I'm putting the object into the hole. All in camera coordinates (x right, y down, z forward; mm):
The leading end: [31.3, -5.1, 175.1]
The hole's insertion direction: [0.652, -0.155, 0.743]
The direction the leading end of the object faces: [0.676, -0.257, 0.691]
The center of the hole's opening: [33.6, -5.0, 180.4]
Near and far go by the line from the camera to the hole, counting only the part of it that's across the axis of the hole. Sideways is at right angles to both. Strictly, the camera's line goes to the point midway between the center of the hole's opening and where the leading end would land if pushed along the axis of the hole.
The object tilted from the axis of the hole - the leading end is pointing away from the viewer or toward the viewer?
Toward
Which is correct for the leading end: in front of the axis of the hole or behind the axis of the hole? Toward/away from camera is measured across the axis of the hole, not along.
In front
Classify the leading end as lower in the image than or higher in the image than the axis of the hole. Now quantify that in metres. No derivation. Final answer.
Higher, 0.001 m
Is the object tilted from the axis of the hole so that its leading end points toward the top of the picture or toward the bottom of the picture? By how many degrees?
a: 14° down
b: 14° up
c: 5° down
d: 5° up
d
